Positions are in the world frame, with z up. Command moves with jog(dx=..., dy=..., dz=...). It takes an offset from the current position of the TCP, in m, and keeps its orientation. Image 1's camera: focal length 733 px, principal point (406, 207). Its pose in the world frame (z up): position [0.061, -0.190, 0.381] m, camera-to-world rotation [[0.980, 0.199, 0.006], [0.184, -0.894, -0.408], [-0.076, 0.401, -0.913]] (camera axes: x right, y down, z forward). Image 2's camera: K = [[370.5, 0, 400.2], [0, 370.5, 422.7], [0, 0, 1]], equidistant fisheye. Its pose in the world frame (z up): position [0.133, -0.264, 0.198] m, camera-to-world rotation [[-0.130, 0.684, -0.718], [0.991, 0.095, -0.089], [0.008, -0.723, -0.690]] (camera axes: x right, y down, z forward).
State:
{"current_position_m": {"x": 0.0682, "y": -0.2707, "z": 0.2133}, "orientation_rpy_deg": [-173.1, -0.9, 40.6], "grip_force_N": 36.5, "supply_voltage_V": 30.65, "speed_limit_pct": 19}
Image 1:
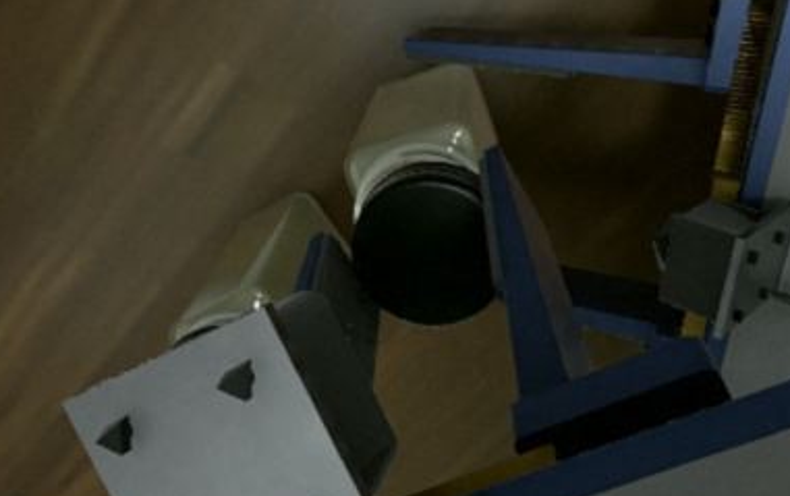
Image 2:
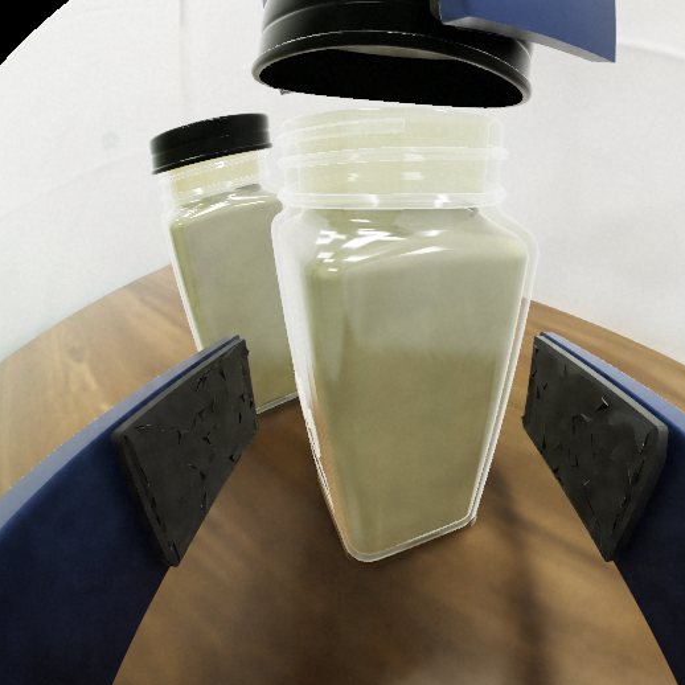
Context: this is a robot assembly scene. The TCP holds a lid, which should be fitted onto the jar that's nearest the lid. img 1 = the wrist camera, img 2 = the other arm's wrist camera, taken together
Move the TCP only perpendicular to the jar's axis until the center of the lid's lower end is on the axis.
jog(dx=-0.0038, dy=-0.0004, dz=0.0000)
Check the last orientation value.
[-173.1, -0.9, 40.6]
